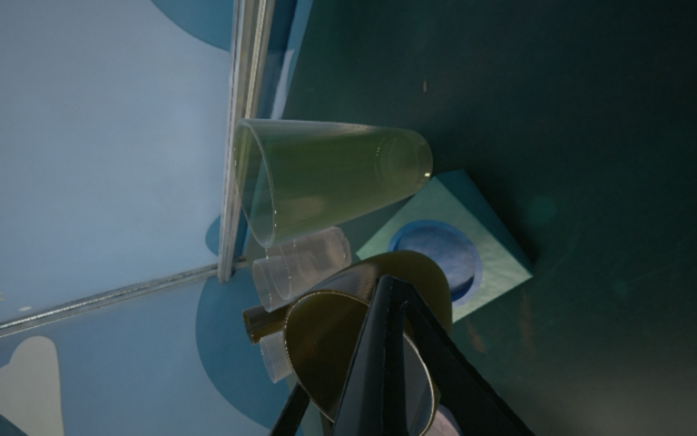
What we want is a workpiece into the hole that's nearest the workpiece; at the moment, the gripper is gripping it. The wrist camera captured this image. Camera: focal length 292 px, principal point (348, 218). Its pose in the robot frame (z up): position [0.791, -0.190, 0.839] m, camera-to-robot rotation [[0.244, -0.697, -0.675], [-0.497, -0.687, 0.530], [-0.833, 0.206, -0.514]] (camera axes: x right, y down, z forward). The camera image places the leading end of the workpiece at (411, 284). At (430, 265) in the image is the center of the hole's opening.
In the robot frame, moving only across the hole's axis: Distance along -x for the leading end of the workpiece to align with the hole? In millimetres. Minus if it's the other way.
-4.7
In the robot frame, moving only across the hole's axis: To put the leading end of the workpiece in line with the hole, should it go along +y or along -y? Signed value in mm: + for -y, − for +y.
1.9
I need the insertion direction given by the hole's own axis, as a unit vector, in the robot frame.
[-0.27, 0.35, -0.90]
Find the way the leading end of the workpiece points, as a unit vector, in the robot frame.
[-0.25, 0.36, -0.90]
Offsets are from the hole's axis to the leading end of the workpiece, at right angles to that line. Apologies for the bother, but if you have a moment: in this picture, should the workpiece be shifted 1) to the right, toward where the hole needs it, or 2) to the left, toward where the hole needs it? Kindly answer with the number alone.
1
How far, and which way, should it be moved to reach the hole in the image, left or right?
4.5 mm right
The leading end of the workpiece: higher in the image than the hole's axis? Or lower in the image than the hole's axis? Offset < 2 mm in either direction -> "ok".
lower
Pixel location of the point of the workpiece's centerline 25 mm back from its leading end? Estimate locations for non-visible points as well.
(396, 303)
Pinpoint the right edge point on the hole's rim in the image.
(474, 275)
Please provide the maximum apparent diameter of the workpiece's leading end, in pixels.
79 px
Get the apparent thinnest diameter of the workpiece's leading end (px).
63 px
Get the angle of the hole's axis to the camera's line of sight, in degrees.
27 degrees
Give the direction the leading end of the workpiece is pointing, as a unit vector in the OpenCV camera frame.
[0.51, -0.26, 0.82]
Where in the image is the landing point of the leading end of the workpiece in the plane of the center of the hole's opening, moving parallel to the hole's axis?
(423, 268)
